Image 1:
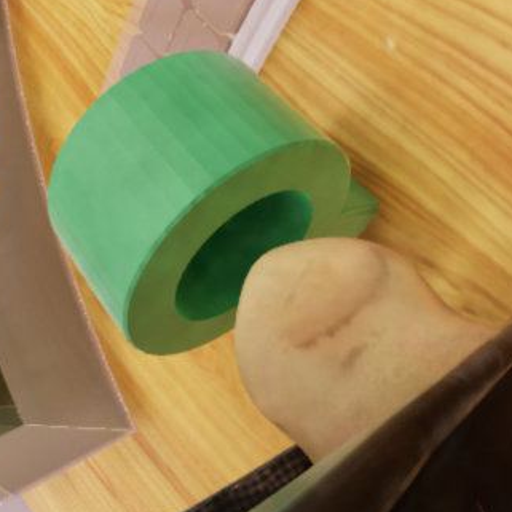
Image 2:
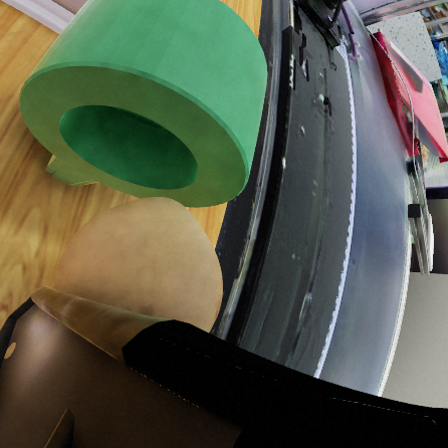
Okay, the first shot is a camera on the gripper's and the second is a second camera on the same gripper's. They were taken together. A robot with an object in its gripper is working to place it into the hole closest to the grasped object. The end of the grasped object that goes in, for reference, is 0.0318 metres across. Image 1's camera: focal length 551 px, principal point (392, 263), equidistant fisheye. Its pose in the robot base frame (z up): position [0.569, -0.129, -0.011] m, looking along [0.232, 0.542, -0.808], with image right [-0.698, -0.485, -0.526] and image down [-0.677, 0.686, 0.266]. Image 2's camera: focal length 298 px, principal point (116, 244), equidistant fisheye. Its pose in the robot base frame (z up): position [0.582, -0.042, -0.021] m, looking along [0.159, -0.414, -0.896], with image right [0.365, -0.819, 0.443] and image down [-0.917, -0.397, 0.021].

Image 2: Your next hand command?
Move the object 12.5 mm left and 2.9 mm away from the camera. Then slide it straight in.
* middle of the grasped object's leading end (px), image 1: (261, 261)
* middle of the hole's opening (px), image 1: (247, 258)
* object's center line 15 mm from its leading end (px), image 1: (325, 327)
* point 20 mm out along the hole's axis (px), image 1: (318, 336)
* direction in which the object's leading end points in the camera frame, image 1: [-0.71, -0.67, 0.22]
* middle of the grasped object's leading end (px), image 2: (171, 201)
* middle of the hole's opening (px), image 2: (126, 153)
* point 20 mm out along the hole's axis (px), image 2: (91, 235)
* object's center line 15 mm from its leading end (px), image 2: (145, 270)
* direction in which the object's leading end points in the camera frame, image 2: [0.37, -0.92, 0.14]
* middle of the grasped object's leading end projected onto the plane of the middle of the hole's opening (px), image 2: (182, 168)
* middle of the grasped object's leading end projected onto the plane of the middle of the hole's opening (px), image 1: (232, 229)
